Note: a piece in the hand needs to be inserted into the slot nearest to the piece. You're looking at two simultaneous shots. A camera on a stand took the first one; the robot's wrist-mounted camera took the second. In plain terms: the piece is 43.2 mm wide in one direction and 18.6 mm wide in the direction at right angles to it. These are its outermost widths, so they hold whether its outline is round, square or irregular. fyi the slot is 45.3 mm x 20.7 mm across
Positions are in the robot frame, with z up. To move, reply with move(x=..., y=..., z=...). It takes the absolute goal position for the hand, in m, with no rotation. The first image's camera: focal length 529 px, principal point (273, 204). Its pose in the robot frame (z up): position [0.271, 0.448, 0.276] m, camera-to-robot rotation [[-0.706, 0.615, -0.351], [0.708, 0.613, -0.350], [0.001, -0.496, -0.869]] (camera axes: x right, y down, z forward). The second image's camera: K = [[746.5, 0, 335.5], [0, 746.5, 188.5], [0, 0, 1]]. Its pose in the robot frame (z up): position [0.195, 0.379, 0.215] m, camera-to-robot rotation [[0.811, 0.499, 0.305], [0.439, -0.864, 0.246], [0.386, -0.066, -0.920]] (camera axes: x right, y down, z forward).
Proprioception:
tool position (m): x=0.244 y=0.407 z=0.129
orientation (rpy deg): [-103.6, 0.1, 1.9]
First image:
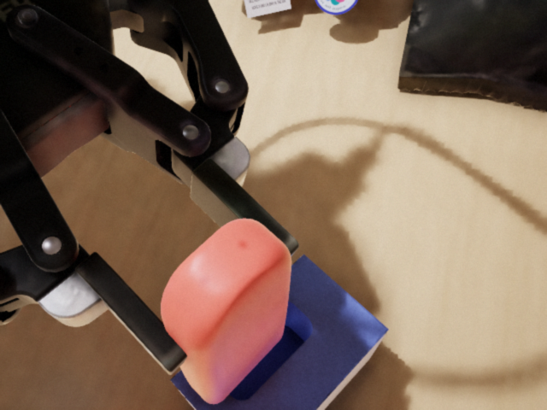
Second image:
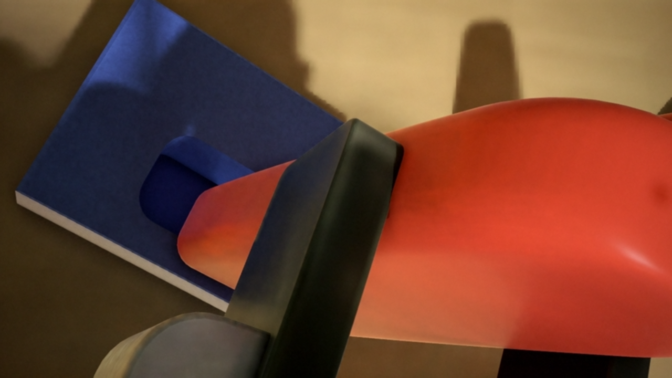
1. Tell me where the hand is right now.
x=0.244 y=0.407 z=0.129

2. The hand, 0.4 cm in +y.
move(x=0.244, y=0.411, z=0.129)

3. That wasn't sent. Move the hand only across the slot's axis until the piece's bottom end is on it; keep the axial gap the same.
move(x=0.234, y=0.413, z=0.129)

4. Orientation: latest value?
[-103.6, 0.1, 1.9]
